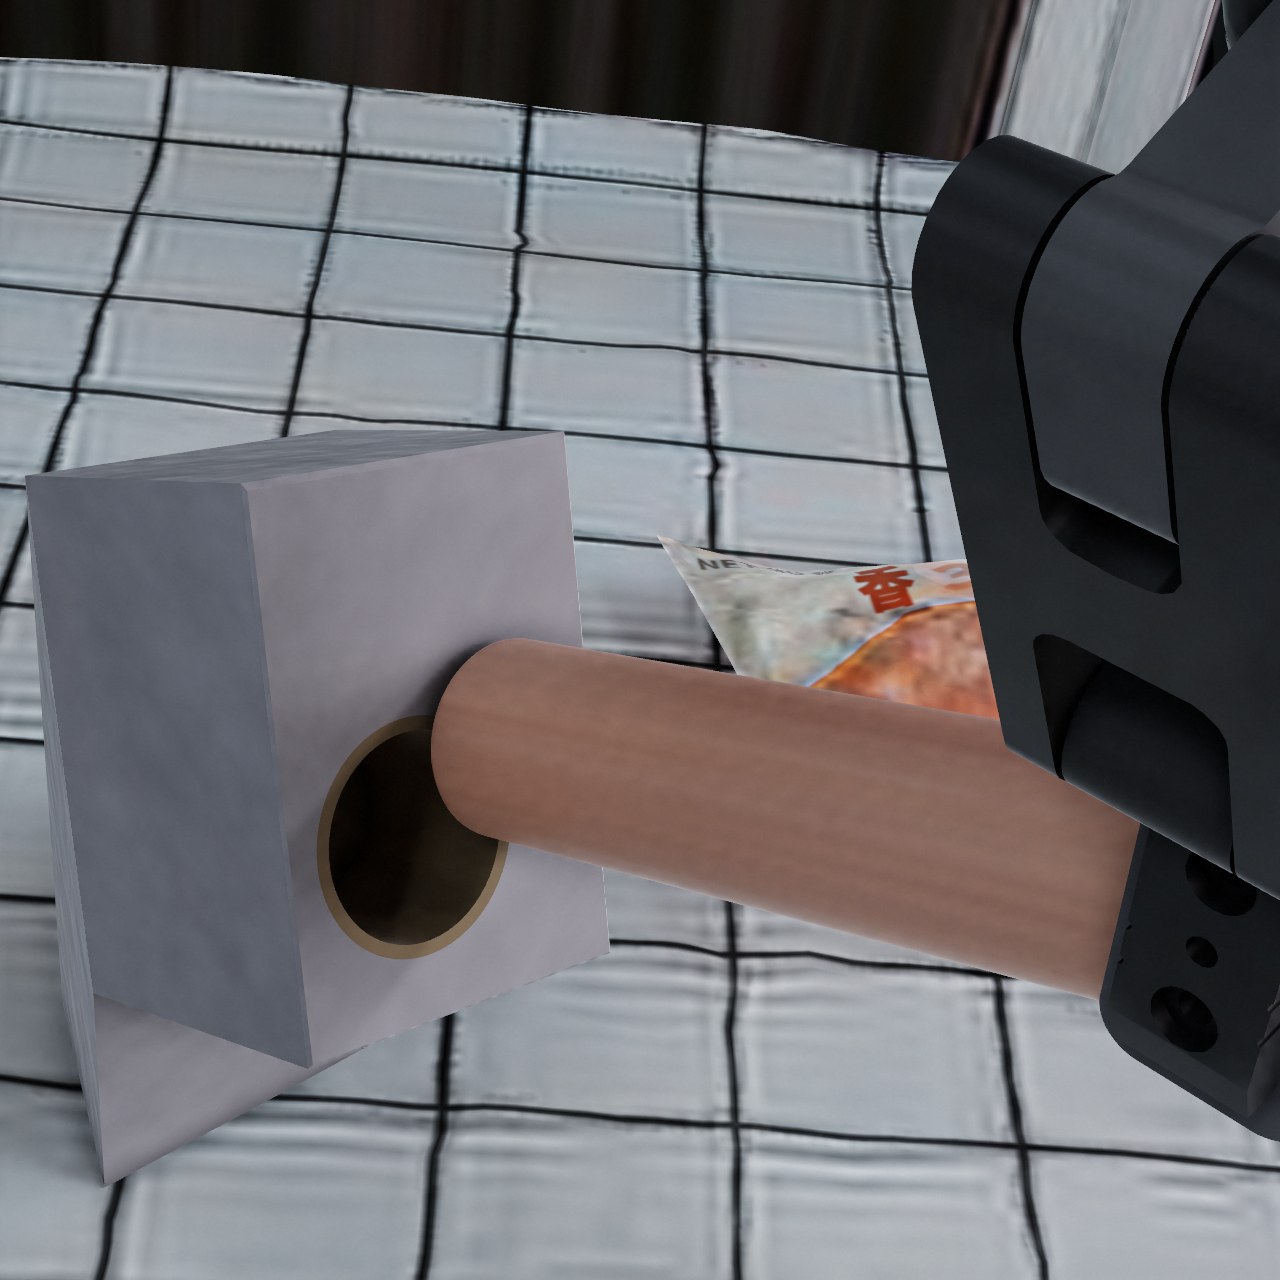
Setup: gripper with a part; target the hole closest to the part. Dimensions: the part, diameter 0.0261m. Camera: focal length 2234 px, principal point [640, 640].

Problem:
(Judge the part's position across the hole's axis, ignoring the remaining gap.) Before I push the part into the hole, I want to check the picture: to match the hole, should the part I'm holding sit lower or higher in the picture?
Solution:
lower
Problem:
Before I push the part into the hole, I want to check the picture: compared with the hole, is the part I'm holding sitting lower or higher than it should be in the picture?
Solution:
higher
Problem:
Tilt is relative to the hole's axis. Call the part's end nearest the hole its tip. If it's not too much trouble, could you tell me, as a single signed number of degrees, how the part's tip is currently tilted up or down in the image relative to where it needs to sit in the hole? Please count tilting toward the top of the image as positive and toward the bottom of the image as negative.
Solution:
+2°
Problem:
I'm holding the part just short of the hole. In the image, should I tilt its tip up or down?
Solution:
Down
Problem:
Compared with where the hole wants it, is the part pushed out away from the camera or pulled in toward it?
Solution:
Pushed out
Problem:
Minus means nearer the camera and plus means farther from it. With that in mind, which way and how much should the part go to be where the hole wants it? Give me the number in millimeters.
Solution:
-9.8 mm
